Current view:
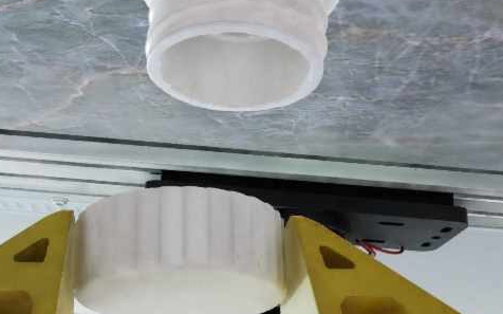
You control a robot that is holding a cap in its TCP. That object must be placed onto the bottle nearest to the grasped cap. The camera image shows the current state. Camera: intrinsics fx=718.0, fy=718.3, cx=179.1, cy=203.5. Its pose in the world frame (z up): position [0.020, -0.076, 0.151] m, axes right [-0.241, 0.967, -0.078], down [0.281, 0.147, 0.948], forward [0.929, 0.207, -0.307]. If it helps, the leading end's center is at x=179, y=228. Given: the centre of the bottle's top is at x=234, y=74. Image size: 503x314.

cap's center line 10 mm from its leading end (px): x=180, y=276
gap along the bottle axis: 3.07 cm
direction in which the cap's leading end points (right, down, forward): [0.00, -0.92, 0.39]
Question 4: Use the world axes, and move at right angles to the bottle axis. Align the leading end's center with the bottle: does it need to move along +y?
yes
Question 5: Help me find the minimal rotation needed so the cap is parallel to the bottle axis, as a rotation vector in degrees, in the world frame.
[3, 6, 0]
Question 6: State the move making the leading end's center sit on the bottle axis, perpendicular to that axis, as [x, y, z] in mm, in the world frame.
[-10.9, 6.2, 0.0]
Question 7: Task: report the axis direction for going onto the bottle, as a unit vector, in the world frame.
[0.00, 0.00, -1.00]
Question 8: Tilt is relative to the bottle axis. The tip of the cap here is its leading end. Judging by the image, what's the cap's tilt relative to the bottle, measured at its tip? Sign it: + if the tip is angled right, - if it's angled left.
-5°
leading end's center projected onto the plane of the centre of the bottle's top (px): x=191, y=91
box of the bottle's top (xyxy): [145, 24, 323, 112]
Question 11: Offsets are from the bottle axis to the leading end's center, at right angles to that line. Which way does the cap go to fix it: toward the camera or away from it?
Toward the camera, 9.0 mm.
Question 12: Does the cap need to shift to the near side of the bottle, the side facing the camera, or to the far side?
near
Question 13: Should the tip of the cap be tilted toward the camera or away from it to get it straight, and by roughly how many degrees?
Toward the camera, 5°
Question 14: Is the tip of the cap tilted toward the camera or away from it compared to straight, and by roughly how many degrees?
Away from the camera, 5°
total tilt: 7°
